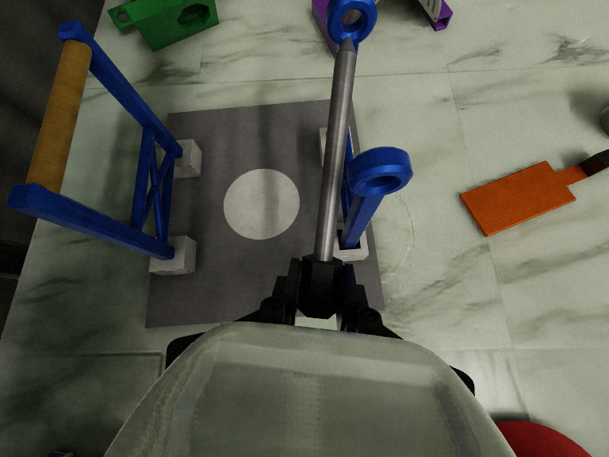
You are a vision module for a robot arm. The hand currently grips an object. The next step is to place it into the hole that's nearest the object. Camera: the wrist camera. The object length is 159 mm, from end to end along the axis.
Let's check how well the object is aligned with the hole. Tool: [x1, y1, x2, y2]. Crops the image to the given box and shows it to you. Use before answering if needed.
[310, 0, 430, 120]
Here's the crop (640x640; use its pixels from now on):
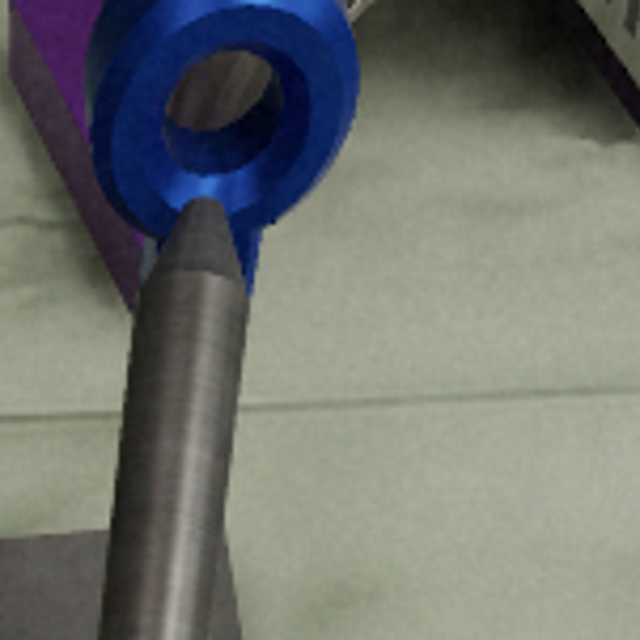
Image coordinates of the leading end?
[203, 205]
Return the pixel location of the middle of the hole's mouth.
[225, 133]
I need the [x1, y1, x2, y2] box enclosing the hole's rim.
[146, 48, 305, 210]
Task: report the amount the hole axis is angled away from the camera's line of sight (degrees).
37°
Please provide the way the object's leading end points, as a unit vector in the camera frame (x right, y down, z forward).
[0.10, -0.99, -0.14]
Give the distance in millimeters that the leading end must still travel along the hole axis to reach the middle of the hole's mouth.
9.0 mm
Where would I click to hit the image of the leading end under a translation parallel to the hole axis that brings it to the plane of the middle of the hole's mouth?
[193, 143]
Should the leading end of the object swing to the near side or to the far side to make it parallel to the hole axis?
Far side
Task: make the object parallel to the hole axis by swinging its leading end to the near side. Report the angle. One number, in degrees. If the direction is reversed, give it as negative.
-22
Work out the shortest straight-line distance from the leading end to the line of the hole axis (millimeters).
3.4 mm
